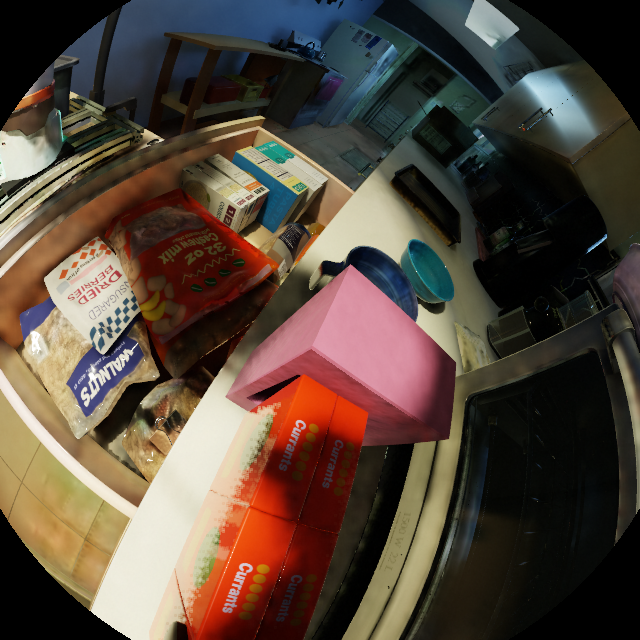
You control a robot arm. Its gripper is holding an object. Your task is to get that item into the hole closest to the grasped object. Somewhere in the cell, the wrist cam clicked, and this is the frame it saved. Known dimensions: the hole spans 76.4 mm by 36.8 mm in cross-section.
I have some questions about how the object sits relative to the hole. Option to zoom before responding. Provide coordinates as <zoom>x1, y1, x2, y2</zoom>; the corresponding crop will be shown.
<zoom>160, 230, 540, 610</zoom>
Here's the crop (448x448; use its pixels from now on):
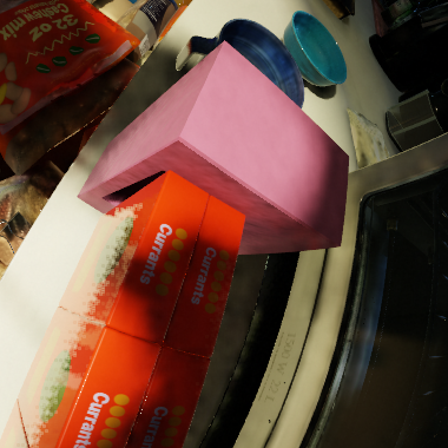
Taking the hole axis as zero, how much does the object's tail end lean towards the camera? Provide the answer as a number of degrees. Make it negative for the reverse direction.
+8
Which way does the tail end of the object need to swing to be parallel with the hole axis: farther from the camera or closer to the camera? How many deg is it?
Farther, 8°
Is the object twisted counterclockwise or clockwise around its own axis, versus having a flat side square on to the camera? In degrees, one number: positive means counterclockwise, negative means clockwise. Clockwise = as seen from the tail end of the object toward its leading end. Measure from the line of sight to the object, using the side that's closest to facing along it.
-21
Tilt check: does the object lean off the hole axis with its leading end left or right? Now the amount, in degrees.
Left, 3°
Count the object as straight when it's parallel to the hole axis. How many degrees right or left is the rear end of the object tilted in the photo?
3° right.
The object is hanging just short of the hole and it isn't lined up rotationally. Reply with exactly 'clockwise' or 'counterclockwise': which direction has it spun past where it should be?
counterclockwise
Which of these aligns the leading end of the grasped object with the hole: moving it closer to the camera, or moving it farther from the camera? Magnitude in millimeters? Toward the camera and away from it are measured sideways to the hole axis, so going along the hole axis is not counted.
Farther, 5.0 mm
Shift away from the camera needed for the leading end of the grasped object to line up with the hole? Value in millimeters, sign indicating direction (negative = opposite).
+5.0
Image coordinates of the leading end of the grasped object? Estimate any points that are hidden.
x=160, y=217
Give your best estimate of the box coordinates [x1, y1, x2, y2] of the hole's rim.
[100, 170, 239, 228]
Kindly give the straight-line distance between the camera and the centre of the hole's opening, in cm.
14.4 cm
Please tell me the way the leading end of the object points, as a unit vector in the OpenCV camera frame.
[0.27, -0.65, 0.71]
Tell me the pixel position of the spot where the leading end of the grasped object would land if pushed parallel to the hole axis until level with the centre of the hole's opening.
x=164, y=207
